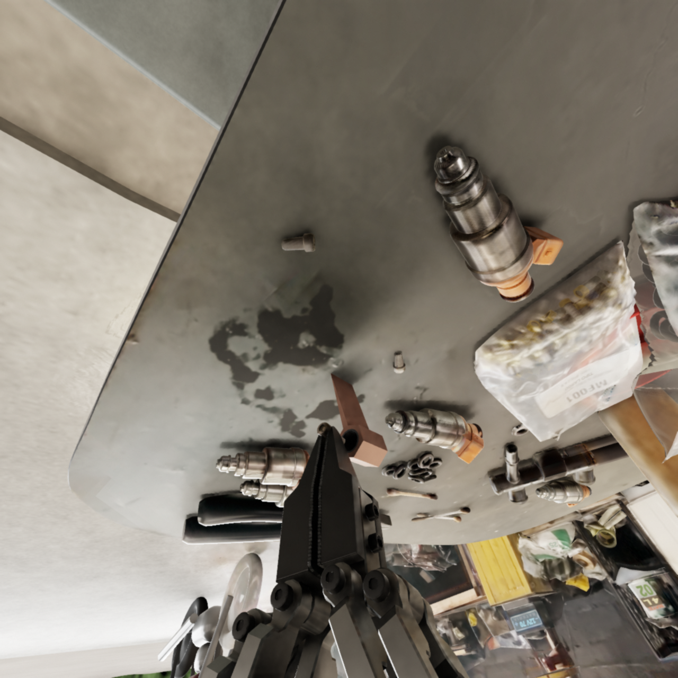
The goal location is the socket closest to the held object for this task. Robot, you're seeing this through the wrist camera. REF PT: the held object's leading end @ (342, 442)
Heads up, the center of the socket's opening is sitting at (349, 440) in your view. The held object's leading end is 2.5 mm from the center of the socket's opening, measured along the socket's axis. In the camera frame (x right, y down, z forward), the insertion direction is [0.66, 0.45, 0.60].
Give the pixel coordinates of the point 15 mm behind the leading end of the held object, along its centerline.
(321, 428)

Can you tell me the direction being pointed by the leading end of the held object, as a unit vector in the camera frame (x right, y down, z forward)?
[0.62, 0.58, 0.53]

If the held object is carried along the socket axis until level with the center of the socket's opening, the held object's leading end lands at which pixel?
(346, 443)
